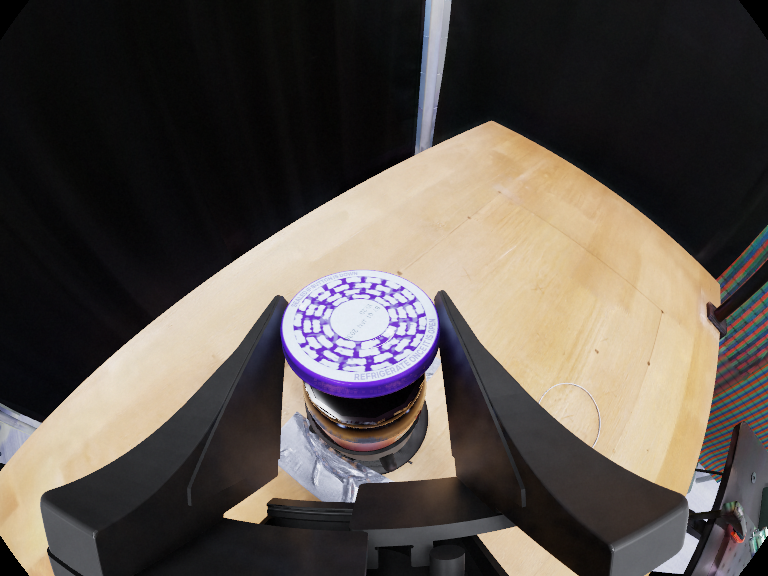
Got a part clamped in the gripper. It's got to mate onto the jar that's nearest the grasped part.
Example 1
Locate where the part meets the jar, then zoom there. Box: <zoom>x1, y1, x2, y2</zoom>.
<zoom>190, 170, 490, 470</zoom>
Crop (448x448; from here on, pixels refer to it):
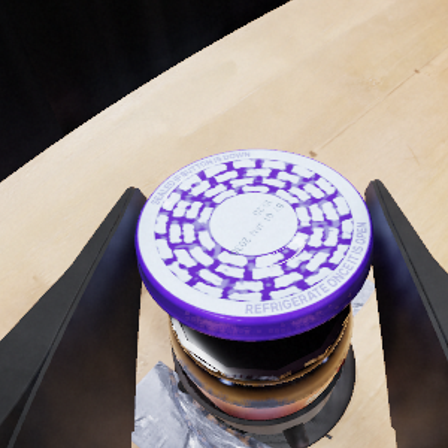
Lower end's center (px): (254, 239)
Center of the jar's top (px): (257, 283)
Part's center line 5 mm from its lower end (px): (253, 227)
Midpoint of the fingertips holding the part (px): (249, 188)
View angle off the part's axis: 42.8 degrees
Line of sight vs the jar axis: 21.3 degrees
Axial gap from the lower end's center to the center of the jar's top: 20.2 mm
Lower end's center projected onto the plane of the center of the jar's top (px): (256, 268)
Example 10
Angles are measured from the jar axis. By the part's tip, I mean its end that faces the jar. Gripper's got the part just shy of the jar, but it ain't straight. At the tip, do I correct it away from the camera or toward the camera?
Away
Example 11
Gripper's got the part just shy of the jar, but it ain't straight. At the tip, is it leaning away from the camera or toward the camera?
Toward
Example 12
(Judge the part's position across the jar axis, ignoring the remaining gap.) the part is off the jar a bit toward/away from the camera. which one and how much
away, 5.5 mm
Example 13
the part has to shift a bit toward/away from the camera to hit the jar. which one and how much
toward, 5.5 mm
